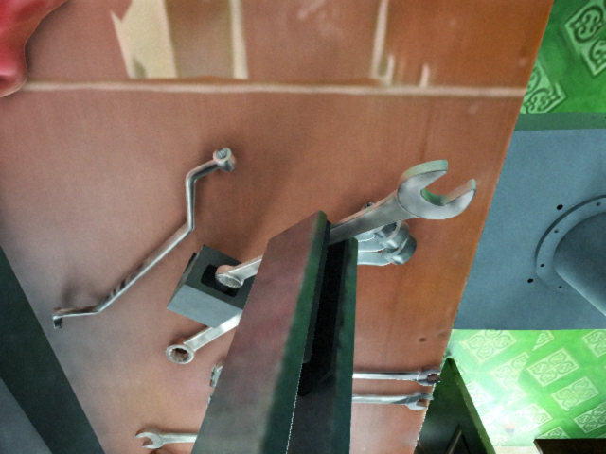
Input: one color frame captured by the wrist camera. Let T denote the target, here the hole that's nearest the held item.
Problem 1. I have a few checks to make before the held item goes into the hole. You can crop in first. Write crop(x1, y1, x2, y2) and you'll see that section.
crop(190, 230, 290, 330)
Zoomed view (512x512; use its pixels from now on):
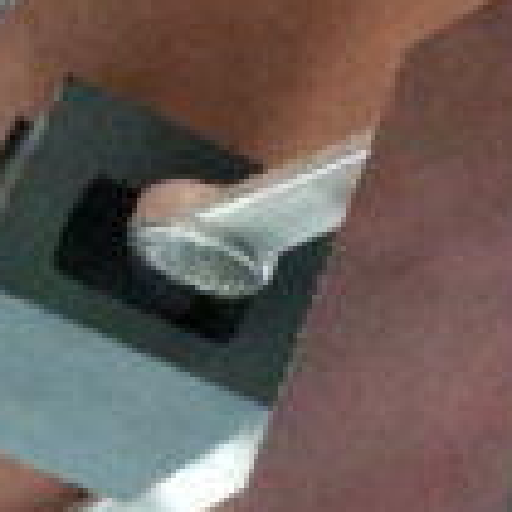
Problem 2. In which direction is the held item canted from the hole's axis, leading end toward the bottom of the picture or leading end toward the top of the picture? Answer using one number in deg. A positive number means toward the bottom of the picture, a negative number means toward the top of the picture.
-2
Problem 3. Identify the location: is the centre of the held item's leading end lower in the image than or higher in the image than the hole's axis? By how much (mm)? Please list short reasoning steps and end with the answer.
Leading end at [167, 255], hole at [161, 259]
Gap along the axis ≈ 1.5 mm
Pushed straight in, it lands at [163, 258]
Its miss has a component of 1.2 px toward the top of the picture
Scale that way ≈ 9.26 px/mm
Offset = 1.2 / 9.26 = 0.1 mm
Answer: 0.1 mm higher
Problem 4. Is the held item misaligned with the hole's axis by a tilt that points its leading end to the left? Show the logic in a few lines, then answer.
Leading end at [167, 255]
30 mm back along its center line: [331, 186]
If it were straight, that would be at [263, 162]
The difference has a component of 72.3 px to the right
At about 10.63 px/mm, that's 72.3 / 10.63 = 6.8 mm
Its rear end leans asin(6.8 / 30) = 13° that way, so its leading end points to the left
Answer: Yes
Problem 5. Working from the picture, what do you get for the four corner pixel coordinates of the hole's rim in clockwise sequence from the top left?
[91, 169], [270, 253], [231, 350], [44, 267]
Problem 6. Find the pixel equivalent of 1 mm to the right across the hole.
9.6
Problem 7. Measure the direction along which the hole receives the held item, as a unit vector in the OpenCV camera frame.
[-0.47, 0.40, 0.79]
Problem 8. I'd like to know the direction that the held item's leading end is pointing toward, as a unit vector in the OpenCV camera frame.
[-0.66, 0.31, 0.68]
